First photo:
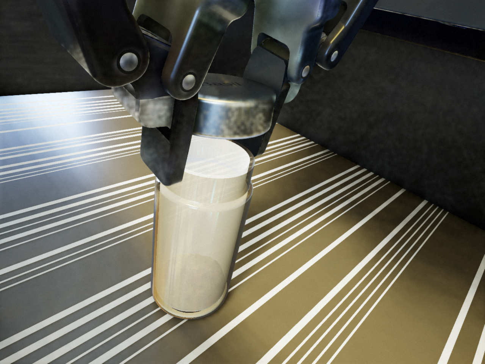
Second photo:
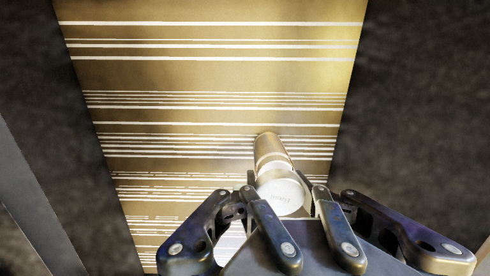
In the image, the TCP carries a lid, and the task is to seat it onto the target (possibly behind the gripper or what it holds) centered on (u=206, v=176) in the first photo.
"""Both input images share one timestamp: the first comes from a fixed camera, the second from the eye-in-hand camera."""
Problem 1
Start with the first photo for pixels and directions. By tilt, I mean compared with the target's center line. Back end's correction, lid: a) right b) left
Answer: a
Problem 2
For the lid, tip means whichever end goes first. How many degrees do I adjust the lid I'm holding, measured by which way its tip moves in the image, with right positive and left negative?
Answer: -4°
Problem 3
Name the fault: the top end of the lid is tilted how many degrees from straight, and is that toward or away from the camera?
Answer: 3 degrees away from the camera
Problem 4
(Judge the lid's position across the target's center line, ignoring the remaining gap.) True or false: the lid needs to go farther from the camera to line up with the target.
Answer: False
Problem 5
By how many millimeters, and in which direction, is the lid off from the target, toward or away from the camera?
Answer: 2.2 mm away from the camera
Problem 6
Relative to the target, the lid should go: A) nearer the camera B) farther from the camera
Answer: A
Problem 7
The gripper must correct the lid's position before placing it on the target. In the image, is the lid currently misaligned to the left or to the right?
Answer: To the right
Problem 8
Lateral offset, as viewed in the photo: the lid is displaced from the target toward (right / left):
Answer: Right
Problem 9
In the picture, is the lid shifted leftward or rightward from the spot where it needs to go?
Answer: It's shifted rightward.
